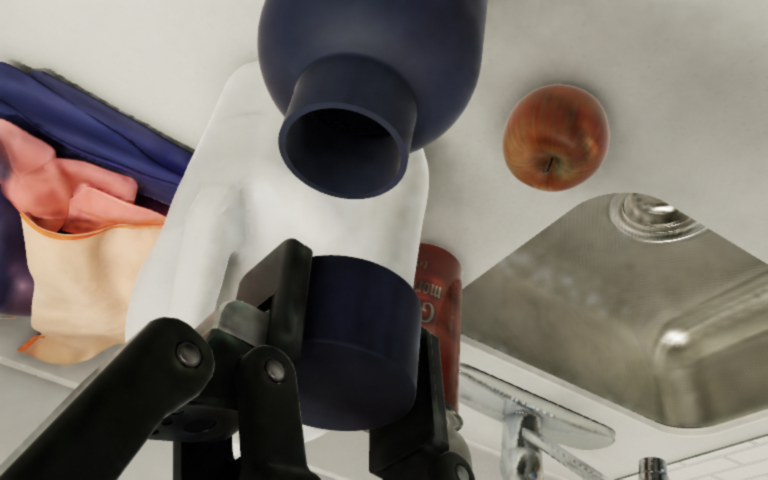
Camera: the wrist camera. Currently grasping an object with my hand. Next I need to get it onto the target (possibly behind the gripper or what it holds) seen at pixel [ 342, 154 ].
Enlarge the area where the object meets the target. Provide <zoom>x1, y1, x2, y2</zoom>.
<zoom>100, 10, 570, 480</zoom>
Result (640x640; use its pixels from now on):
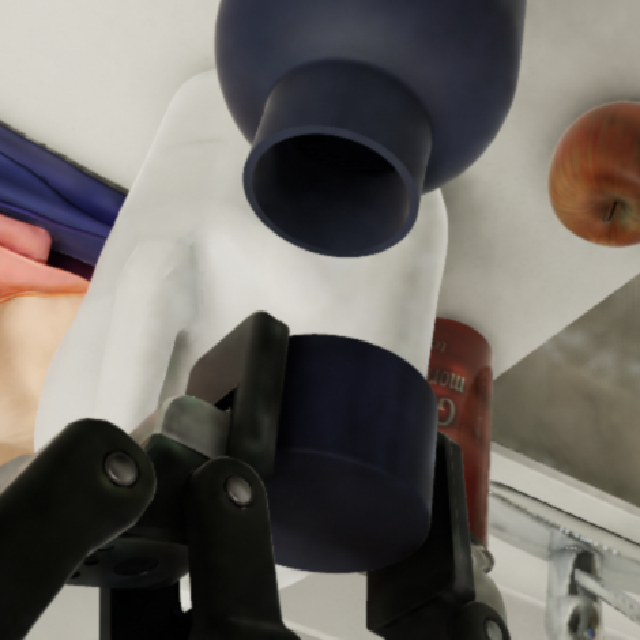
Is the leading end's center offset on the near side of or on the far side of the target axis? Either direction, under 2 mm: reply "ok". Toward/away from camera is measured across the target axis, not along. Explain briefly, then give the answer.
Leading end at [331, 402], target at [330, 197]
Gap along the axis ≈ 34.6 mm
Pushed straight on, it lands at [361, 273]
Its miss has a component of 66.4 px to the far side
Scale that way ≈ 3.17 px/mm
Offset = 66.4 / 3.17 = 20.9 mm
=> far side
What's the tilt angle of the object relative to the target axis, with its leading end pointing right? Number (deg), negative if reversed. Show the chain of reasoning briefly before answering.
Leading end at [331, 402]
20 mm back along its center line: [316, 488]
If it were straight, that would be at [311, 492]
The difference has a component of 4.1 px right
At about 5.42 px/mm, that's 4.1 / 5.42 = 0.8 mm
Its back end leans asin(0.8 / 20) = 2° that way, so its leading end points left
=> -2
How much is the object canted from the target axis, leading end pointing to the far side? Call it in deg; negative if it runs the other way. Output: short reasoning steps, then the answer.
Leading end at [331, 402]
20 mm back along its center line: [316, 488]
If it were straight, that would be at [311, 492]
The difference has a component of 4.4 px to the near side
At about 2.45 px/mm, that's 4.4 / 2.45 = 1.8 mm
Its back end leans asin(1.8 / 20) = 5° that way, so its leading end points to the far side
=> 5
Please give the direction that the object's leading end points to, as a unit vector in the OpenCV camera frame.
[0.10, -0.72, 0.68]
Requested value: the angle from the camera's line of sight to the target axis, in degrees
45
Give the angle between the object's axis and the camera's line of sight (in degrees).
53
